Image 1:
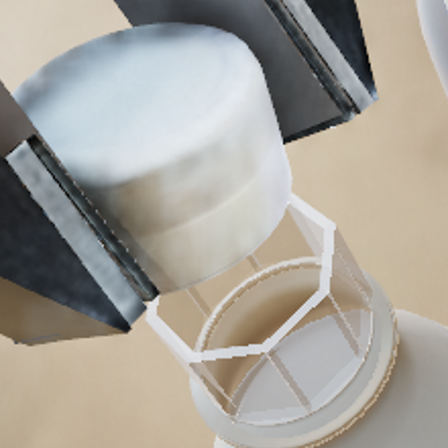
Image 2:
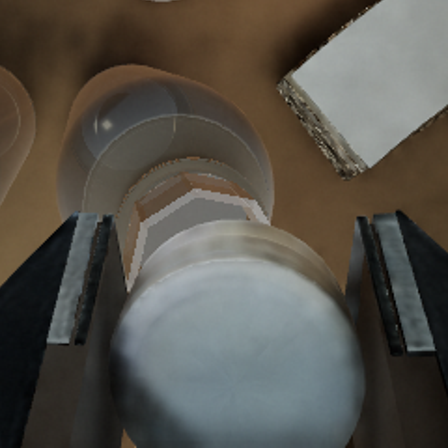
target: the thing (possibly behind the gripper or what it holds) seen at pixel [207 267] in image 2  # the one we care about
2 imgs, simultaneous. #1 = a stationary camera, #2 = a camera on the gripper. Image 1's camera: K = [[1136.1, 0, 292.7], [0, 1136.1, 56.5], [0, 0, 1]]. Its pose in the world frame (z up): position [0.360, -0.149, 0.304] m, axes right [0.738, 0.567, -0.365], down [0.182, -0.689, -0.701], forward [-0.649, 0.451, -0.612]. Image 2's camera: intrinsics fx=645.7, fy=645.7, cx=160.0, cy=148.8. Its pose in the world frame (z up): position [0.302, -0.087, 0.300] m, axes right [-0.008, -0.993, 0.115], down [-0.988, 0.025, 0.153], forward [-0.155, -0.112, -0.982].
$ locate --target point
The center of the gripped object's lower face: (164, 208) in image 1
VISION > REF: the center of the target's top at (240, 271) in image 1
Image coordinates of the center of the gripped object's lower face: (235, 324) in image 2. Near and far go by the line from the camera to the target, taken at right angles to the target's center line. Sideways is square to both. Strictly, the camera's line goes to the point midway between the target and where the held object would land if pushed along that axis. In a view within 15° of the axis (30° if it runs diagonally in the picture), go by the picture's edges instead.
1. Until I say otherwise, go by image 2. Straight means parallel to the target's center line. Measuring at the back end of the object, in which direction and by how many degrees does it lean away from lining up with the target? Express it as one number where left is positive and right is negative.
+11.7°

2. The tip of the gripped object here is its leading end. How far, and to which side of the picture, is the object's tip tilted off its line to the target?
11.7° to the right

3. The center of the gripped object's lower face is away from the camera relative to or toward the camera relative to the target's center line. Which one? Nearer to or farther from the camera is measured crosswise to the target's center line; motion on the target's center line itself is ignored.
Away

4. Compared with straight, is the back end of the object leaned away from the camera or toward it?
Toward the camera

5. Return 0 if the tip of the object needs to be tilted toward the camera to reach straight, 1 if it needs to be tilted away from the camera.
0
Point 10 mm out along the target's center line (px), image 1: (207, 223)
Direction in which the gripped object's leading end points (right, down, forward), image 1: [0.21, 0.84, 0.50]
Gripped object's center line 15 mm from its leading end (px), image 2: (234, 373)
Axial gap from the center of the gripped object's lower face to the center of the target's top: 13.0 mm
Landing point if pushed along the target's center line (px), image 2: (217, 292)
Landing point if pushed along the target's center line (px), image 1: (207, 271)

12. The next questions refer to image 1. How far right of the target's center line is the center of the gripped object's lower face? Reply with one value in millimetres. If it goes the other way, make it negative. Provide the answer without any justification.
-3.3

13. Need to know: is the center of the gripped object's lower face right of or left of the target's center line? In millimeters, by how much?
Left, 3.3 mm
